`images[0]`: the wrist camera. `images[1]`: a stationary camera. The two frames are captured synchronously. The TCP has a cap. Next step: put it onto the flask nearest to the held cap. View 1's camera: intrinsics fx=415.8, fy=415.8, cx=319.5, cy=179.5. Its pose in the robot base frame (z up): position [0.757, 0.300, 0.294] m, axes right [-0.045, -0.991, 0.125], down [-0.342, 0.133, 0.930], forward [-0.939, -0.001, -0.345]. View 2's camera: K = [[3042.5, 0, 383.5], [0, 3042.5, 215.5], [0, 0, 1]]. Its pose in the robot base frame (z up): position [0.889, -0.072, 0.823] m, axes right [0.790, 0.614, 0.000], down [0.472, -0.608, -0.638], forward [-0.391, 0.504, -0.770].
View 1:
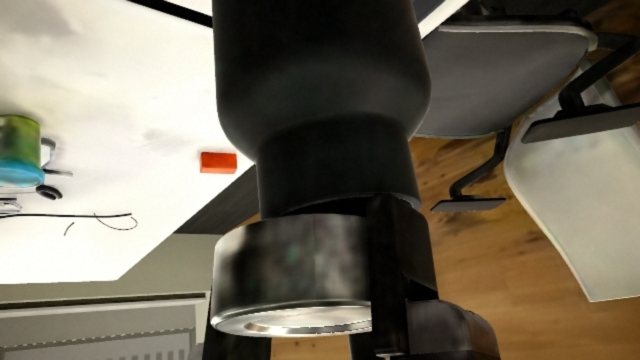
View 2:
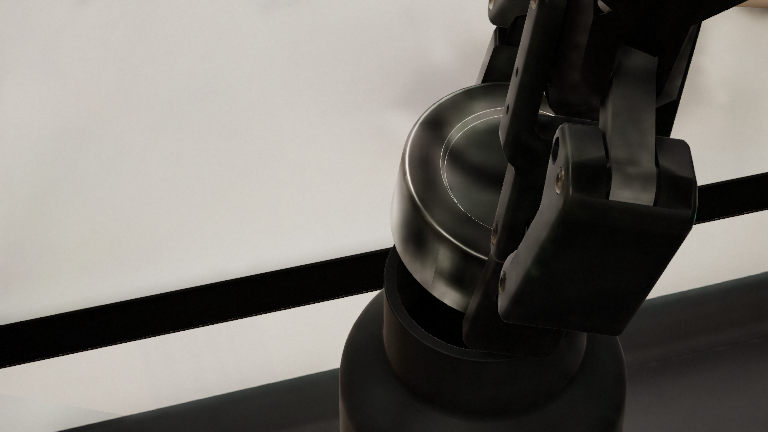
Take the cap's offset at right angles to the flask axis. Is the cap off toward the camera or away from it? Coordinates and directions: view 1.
away

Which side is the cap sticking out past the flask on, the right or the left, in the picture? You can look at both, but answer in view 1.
left

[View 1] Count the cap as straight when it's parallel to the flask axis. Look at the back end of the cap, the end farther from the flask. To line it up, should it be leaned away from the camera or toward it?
Away
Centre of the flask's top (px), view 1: [341, 220]
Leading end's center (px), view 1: [311, 248]
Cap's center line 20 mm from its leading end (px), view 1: [314, 317]
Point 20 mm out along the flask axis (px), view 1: [351, 287]
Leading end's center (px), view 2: [508, 229]
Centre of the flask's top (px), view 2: [487, 278]
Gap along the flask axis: 7.1 mm
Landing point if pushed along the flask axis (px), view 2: [507, 249]
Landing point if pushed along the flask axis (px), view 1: [309, 225]

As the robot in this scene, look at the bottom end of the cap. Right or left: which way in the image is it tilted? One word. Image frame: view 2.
left

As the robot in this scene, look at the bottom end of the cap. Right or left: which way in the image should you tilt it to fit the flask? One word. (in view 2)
right

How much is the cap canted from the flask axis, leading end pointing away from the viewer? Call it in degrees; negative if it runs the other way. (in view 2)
0

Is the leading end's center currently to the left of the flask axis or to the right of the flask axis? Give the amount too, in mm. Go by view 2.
Right, 4.5 mm

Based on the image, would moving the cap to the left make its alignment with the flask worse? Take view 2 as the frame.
No
